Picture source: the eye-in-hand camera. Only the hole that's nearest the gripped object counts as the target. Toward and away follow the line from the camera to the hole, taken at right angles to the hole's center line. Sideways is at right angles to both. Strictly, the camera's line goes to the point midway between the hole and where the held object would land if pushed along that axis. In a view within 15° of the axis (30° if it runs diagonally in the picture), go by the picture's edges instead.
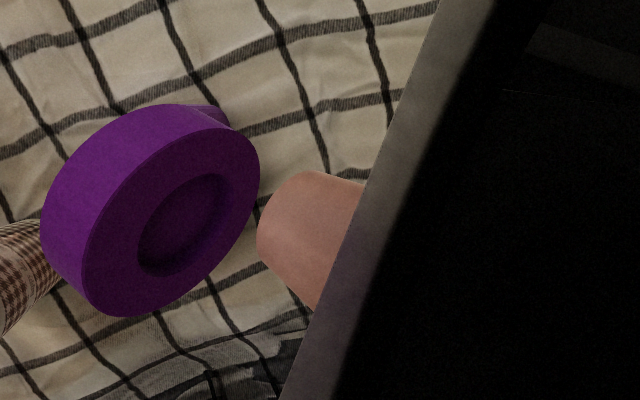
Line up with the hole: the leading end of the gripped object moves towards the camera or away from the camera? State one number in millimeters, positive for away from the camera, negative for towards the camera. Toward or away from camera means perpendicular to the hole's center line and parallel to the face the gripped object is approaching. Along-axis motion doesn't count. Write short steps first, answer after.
Leading end at [296, 219], hole at [191, 226]
Gap along the axis ≈ 41.0 mm
Pushed straight in, it lands at [240, 184]
Its miss has a component of 15.4 px away from the camera
Scale that way ≈ 0.96 px/mm
Offset = 15.4 / 0.96 = 16.0 mm
So: -16.0
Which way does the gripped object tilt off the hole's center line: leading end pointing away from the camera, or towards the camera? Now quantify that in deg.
17° away
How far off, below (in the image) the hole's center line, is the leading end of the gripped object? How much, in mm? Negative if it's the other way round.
-33.8
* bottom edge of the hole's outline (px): [154, 277]
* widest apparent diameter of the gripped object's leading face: 105 px
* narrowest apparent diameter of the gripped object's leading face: 63 px
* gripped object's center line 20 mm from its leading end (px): [322, 234]
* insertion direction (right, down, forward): [-0.82, -0.48, 0.31]
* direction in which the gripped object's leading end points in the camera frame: [-0.73, -0.37, 0.57]
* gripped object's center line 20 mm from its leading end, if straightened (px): [326, 237]
